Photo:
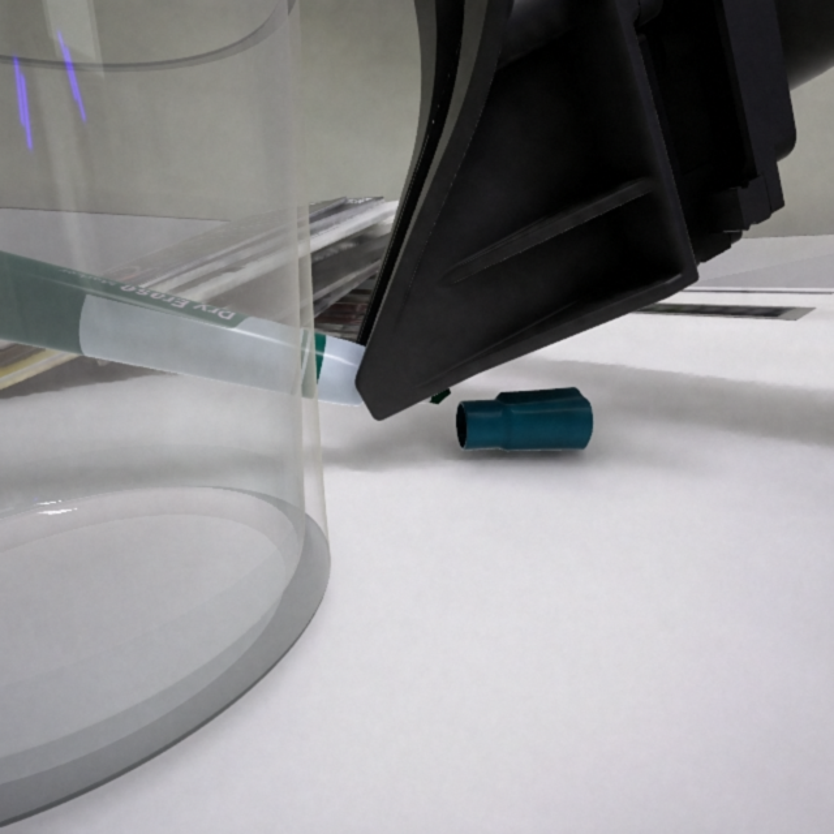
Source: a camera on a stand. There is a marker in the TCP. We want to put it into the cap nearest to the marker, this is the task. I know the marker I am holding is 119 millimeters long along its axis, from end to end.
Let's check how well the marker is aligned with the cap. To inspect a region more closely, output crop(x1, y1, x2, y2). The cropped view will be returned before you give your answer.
crop(360, 300, 540, 480)
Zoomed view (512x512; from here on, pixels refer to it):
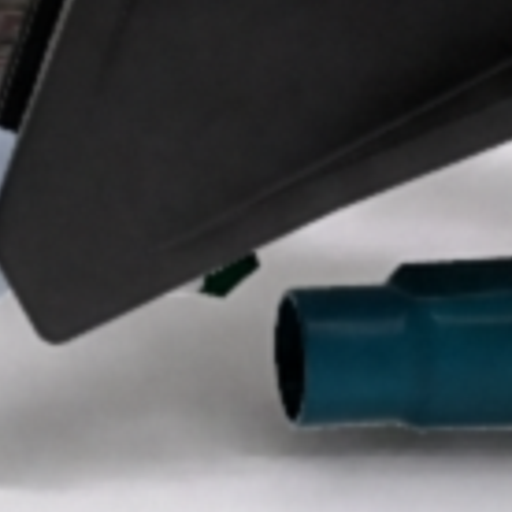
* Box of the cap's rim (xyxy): [275, 296, 304, 421]
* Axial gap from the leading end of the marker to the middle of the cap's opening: 4 mm
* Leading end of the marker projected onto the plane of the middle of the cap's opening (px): (290, 267)
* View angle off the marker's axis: 71 deg
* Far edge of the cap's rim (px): (275, 357)
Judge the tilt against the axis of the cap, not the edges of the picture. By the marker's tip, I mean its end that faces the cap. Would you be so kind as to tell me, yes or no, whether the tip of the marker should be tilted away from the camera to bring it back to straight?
No
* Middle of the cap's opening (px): (289, 359)
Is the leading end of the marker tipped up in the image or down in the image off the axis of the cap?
Down
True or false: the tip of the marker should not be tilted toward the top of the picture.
False
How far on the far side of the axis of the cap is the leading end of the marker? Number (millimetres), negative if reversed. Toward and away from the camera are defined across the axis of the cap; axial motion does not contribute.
-2
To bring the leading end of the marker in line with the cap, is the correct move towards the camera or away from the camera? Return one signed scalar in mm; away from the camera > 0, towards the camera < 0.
2
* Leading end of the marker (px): (251, 269)
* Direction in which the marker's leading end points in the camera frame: [0.94, 0.20, 0.28]
